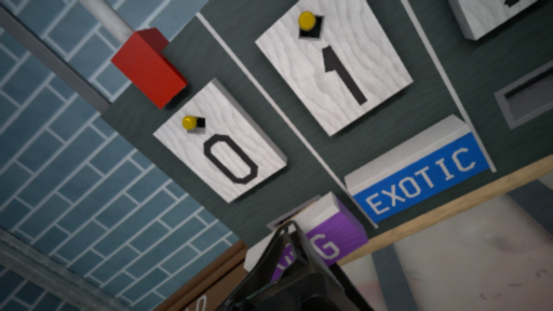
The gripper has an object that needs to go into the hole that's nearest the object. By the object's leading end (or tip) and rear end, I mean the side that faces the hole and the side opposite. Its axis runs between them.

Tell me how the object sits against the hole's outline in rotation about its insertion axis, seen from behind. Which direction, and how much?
Counterclockwise, 3 degrees
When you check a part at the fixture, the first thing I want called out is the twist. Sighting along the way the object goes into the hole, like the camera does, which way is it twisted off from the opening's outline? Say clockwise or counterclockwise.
counterclockwise
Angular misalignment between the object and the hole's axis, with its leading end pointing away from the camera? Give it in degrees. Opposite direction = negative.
7
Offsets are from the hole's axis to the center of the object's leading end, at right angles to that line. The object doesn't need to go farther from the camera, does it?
Yes, it does.
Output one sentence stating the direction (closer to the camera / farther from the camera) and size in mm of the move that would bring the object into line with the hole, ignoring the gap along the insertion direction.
Move it 3.3 mm farther from the camera.
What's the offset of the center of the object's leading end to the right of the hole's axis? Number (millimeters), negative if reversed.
-0.2
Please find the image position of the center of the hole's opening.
(302, 221)
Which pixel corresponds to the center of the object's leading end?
(302, 220)
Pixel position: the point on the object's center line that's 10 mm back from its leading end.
(302, 229)
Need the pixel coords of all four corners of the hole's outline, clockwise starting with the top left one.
(272, 225), (317, 200), (333, 217), (288, 240)
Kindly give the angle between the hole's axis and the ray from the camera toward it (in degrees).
43 deg
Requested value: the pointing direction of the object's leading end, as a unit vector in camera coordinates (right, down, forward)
[0.06, -0.38, 0.92]
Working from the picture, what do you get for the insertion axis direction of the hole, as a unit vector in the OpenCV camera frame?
[0.06, -0.49, 0.87]
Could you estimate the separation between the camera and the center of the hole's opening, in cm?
21.5 cm
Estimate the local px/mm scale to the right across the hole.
1.3
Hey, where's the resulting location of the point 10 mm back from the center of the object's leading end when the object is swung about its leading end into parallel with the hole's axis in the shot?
(302, 230)
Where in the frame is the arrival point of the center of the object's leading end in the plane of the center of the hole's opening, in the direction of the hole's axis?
(302, 218)
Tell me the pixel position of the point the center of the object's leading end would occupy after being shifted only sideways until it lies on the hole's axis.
(302, 224)
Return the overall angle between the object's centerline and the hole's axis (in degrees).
7 deg
